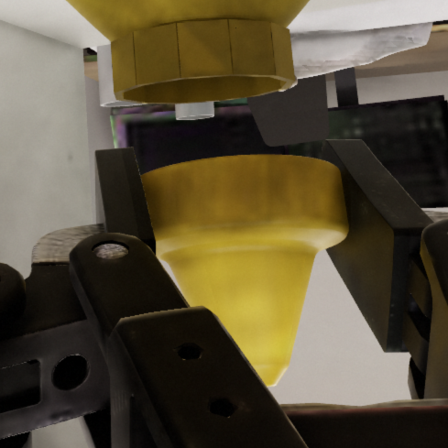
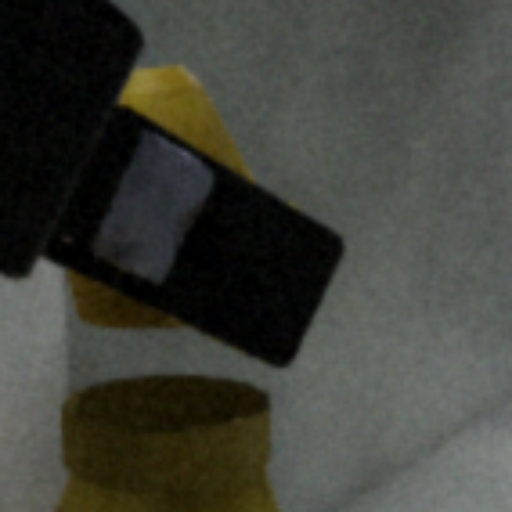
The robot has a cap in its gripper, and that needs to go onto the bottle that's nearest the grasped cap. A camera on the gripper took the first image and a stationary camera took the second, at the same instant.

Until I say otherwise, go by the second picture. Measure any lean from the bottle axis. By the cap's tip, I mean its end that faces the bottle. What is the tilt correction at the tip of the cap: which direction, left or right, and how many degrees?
Left, 9°

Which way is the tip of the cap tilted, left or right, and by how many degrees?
Right, 9 degrees

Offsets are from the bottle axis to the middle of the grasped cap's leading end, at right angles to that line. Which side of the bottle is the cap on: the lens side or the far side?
the far side

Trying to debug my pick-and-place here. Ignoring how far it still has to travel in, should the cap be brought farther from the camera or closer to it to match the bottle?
Closer

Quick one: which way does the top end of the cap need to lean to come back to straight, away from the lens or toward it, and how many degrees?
Away from the lens, 5°

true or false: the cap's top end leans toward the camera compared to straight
true
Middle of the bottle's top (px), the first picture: (202, 91)
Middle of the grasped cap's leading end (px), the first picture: (232, 181)
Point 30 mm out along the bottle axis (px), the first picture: (217, 262)
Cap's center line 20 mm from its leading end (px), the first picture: (244, 293)
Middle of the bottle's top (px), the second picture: (169, 399)
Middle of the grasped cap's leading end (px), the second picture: (197, 293)
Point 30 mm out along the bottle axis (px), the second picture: (166, 209)
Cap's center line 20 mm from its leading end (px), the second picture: (176, 170)
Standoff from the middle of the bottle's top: 16.0 mm
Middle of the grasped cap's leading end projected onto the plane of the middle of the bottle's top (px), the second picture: (198, 387)
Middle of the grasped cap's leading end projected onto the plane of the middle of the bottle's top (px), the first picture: (224, 95)
